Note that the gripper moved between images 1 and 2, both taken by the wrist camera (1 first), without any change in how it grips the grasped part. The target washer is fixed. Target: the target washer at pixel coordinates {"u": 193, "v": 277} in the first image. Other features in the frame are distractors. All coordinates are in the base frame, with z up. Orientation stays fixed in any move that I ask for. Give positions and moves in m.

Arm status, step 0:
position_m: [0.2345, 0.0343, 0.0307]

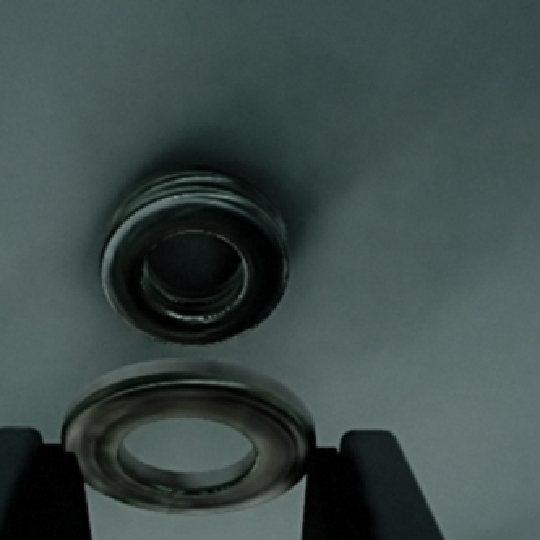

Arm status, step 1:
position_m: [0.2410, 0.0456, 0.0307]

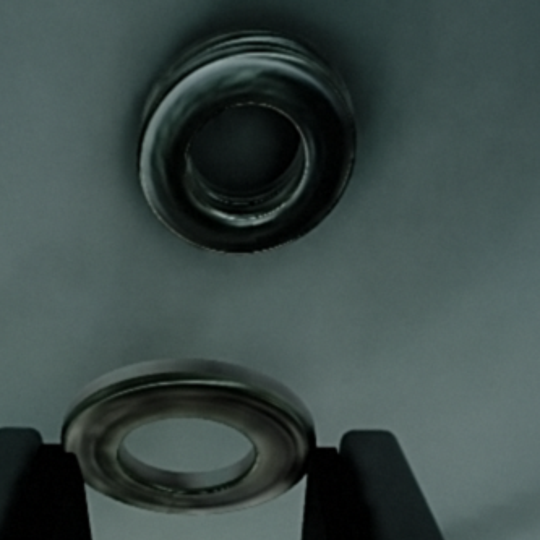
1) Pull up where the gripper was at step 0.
[0.2345, 0.0343, 0.0307]

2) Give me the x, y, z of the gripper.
[0.2410, 0.0456, 0.0307]
